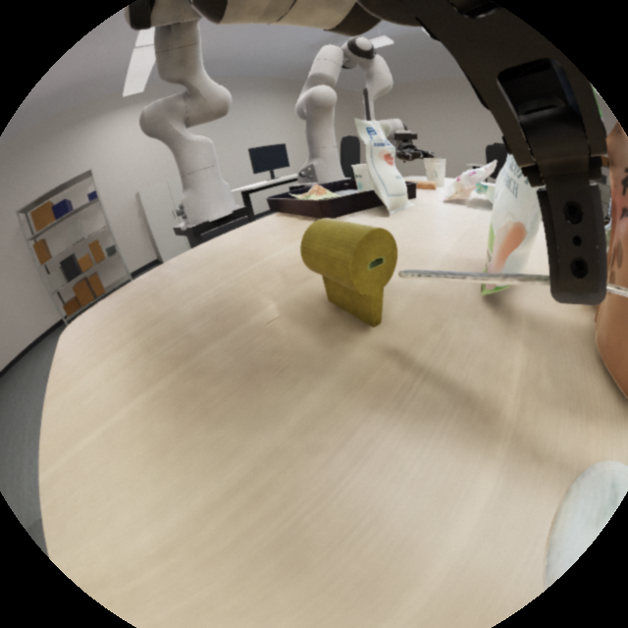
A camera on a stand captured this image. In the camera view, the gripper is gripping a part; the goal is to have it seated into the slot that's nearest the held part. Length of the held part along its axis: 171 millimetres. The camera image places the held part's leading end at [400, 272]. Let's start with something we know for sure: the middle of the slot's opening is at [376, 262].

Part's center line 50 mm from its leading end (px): [492, 276]
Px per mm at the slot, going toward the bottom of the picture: 1.8
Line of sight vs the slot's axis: 51°
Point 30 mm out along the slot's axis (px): [421, 278]
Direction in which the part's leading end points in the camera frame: [-0.55, -0.13, 0.83]
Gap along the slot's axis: 16.1 mm
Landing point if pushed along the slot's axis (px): [377, 264]
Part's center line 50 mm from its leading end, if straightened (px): [488, 309]
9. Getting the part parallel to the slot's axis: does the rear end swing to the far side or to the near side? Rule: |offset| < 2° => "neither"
Far side
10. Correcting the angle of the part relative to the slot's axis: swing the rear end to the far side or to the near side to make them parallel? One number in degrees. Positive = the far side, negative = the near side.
5
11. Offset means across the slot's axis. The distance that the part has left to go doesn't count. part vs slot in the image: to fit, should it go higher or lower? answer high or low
high
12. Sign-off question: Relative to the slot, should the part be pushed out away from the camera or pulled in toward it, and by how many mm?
In toward the camera, 1.8 mm
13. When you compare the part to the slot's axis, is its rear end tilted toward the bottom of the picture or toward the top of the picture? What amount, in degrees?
Up, 15°
